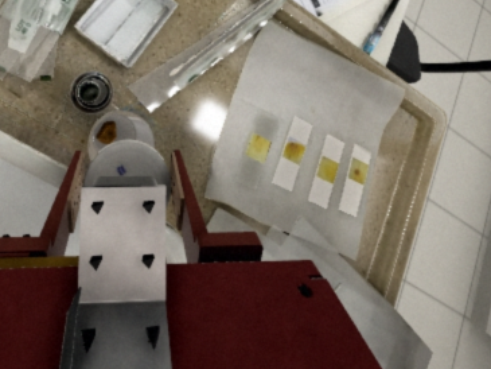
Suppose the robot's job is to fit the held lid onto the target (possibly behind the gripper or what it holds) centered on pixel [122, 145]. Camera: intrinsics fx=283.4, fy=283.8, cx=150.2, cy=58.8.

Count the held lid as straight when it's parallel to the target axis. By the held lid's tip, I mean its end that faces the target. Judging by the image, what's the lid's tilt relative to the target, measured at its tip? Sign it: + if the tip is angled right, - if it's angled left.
10°

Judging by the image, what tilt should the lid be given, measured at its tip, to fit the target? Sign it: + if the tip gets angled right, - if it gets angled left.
-10°

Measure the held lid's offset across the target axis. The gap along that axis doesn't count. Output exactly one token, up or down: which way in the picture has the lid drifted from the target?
down

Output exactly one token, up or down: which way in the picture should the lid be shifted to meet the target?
up

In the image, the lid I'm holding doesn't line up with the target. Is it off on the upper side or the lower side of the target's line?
lower
